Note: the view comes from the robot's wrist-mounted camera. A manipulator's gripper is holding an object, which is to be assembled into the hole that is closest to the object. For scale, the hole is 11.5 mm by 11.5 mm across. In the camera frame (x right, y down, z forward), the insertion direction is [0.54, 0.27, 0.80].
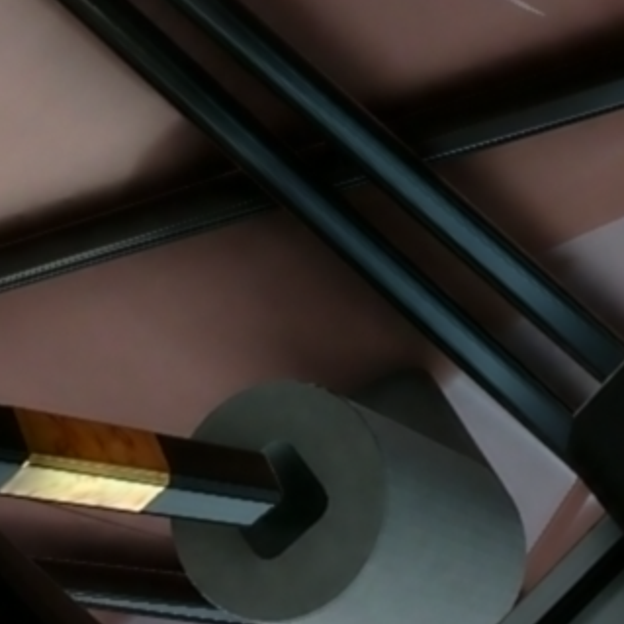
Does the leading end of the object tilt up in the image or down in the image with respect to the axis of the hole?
Up

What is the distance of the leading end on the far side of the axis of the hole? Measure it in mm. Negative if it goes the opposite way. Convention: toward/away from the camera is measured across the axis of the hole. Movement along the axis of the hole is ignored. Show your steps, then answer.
Leading end at (256, 490), hole at (273, 499)
Gap along the axis ≈ 10.0 mm
Pushed straight in, it lands at (296, 504)
Its miss has a component of 23.6 px toward the camera
Scale that way ≈ 7.66 px/mm
Offset = 23.6 / 7.66 = 3.1 mm
So: -3.1

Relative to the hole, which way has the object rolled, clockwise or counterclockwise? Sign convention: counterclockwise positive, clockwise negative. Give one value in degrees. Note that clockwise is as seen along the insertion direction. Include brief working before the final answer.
Across its leading end, its midline runs from (244, 464) to (268, 516)
Matched to the hole, that would run from (241, 467) to (271, 513)
So it's rolled about 9° clockwise
So: -9

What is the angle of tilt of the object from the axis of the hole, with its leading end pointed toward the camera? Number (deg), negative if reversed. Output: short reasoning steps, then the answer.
Leading end at (256, 490)
20 mm back along its center line: (127, 469)
If it were straight, that would be at (164, 458)
The difference has a component of 33.4 px away from the camera
At about 8.23 px/mm, that's 33.4 / 8.23 = 4.1 mm
Its rear end leans asin(4.1 / 20) = 12° that way, so its leading end points toward the camera
So: 12
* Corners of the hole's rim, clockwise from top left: (213, 494), (281, 430), (336, 504), (264, 568)
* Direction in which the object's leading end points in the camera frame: [0.72, 0.19, 0.67]
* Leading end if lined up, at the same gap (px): (232, 485)
